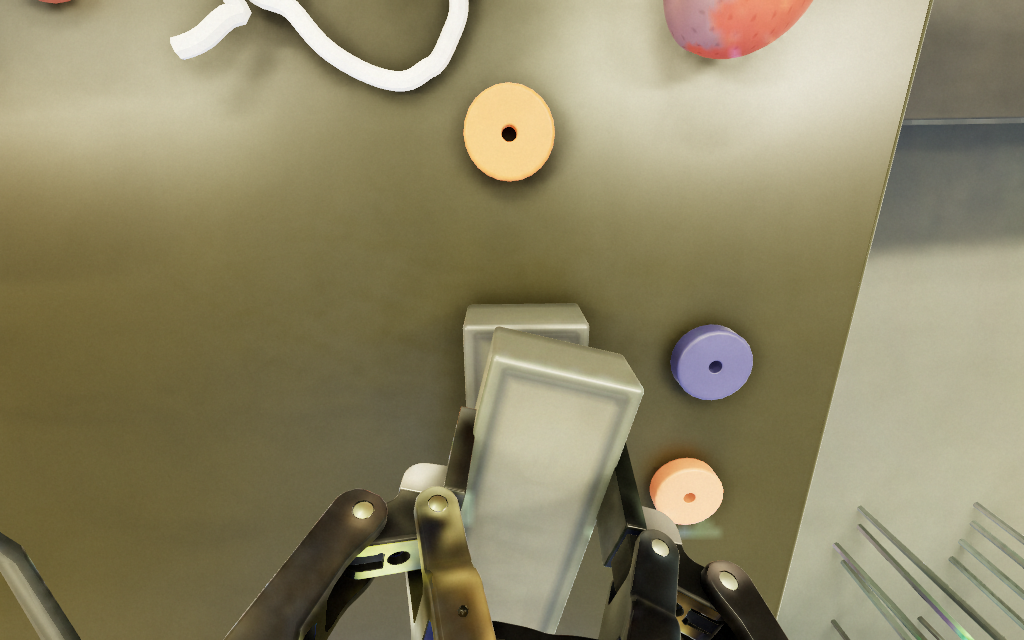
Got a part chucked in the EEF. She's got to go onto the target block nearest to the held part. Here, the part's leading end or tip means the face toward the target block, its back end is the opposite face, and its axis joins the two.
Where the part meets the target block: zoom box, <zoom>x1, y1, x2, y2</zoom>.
<zoom>260, 150, 750, 640</zoom>
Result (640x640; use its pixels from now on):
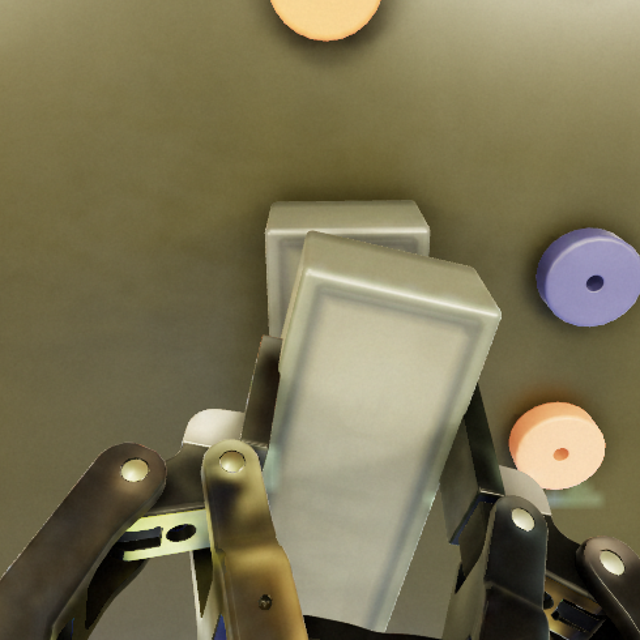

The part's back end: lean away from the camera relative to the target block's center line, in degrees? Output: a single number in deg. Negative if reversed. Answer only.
-1.0

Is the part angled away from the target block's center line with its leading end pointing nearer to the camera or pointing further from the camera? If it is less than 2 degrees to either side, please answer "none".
none
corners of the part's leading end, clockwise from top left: (307, 227), (475, 266), (365, 584), (226, 558)
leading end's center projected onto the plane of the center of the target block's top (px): (338, 407)

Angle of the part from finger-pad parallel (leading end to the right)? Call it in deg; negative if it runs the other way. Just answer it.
0.2
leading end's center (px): (339, 425)

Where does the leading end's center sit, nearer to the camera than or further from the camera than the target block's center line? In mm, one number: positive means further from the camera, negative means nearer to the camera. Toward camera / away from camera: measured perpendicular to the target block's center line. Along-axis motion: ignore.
0.6

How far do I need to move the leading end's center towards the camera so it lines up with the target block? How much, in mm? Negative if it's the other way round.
0.6
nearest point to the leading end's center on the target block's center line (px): (348, 423)

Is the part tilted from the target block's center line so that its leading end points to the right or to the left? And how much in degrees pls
right, 1.1 degrees
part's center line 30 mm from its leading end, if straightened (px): (344, 496)
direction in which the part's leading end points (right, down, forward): [0.00, -0.31, 0.95]
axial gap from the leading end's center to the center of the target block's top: 9.5 mm
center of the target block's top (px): (347, 404)

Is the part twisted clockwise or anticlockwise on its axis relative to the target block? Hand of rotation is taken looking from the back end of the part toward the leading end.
clockwise

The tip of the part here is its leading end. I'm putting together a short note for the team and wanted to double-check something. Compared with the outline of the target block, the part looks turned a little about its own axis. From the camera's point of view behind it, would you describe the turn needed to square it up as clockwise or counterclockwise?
Counterclockwise
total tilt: 1.5 degrees
